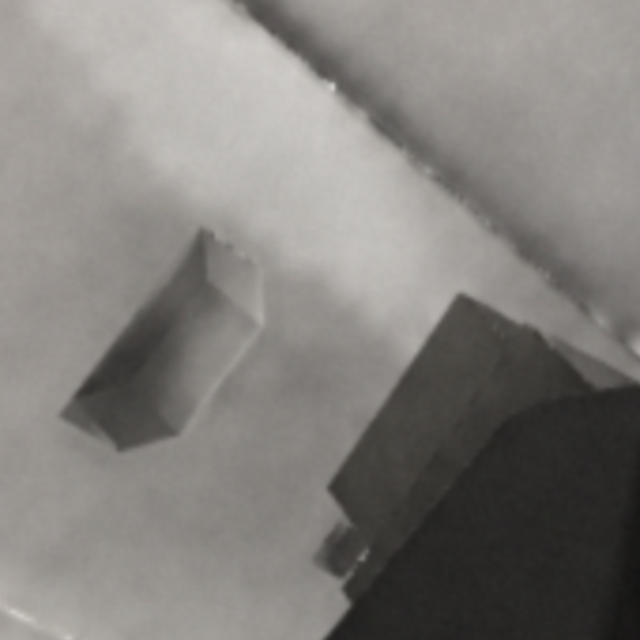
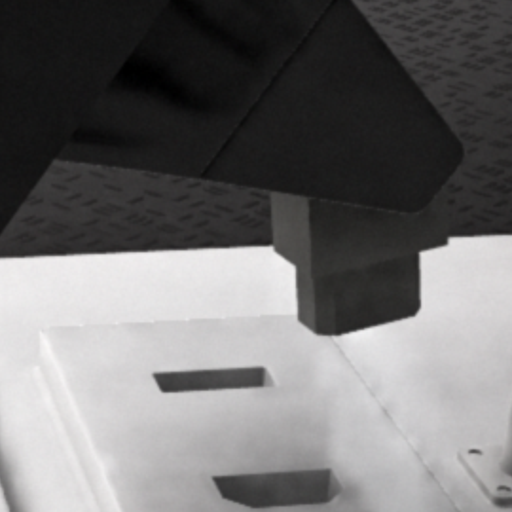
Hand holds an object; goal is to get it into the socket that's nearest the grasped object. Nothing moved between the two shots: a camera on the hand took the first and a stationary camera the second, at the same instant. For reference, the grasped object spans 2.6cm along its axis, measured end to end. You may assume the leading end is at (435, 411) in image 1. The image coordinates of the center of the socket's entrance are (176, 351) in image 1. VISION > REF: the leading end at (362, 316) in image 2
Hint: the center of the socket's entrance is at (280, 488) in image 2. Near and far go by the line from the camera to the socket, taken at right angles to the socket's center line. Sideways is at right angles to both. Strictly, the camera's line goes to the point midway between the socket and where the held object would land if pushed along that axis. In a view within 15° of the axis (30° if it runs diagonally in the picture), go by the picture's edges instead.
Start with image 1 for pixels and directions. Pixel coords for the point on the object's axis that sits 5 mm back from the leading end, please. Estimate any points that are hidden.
(465, 447)
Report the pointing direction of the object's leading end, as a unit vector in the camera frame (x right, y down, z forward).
[-0.43, -0.47, 0.77]
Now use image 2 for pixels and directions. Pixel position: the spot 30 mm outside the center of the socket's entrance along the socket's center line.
(299, 300)
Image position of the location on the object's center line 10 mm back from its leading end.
(360, 249)
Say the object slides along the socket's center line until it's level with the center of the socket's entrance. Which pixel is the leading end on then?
(342, 490)
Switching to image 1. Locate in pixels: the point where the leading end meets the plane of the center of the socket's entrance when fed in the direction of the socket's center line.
(259, 275)
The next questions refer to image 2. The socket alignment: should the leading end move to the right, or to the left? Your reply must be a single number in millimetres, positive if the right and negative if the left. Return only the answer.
-9.0
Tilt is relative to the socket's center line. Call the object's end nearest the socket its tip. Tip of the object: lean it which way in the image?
Left
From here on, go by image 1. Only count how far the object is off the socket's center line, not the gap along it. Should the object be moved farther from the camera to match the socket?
No
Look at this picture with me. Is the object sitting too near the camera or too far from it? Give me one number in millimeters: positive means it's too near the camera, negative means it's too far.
-1.2 mm
